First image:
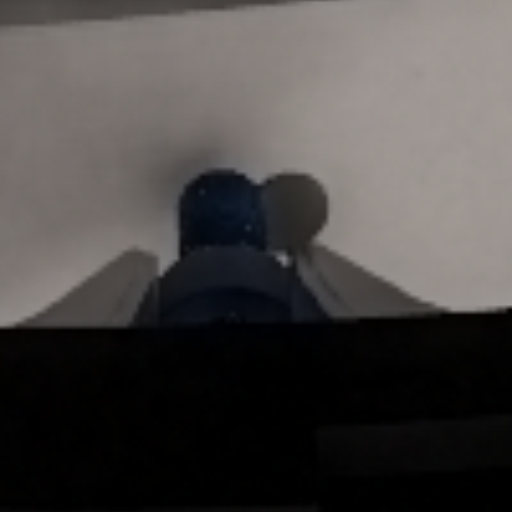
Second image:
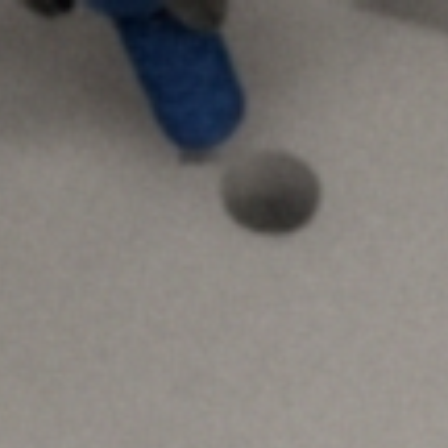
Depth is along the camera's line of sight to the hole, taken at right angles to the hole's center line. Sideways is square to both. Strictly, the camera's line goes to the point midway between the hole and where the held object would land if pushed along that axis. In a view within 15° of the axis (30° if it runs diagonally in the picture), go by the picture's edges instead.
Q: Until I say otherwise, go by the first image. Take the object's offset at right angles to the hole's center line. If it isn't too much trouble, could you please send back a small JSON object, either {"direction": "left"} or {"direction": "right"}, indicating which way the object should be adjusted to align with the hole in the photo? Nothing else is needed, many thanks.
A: {"direction": "right"}
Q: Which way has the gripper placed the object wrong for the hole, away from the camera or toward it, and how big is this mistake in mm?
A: Toward the camera, 7.2 mm.
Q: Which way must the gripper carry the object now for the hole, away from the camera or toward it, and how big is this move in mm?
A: Away from the camera, 7.2 mm.
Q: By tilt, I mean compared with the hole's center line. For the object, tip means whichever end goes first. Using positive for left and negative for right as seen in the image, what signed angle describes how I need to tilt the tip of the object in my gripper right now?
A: 13°
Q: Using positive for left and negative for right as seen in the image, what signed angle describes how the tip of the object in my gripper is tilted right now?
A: -13°
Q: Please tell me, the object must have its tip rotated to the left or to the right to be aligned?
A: To the left.
